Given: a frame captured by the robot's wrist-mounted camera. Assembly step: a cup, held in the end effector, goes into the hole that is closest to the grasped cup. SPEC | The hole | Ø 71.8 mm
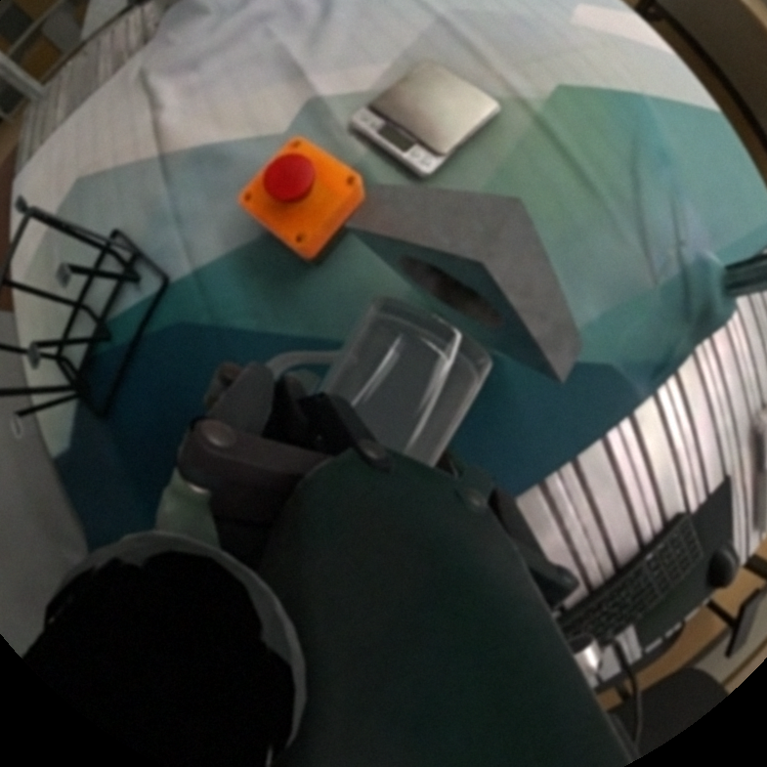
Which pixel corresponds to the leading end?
(431, 332)

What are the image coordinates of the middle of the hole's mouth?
(449, 293)

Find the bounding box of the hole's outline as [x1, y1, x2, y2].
[396, 255, 504, 327]

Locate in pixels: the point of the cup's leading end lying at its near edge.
(441, 316)

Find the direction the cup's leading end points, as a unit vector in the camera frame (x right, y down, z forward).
[0.50, -0.84, 0.21]

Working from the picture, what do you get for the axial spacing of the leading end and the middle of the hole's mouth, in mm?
26.3

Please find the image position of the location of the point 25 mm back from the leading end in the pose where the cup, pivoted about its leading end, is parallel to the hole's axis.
(404, 373)

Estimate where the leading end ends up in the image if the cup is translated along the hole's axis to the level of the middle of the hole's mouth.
(457, 290)

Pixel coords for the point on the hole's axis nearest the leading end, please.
(424, 331)

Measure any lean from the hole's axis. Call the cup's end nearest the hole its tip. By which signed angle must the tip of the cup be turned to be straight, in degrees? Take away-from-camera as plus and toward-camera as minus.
-8°

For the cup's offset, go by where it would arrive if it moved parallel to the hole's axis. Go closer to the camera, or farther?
Farther.

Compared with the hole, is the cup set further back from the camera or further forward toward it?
Further forward

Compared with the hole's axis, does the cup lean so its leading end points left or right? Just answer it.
left

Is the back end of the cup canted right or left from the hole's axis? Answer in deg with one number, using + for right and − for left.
3

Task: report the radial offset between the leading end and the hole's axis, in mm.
15.9
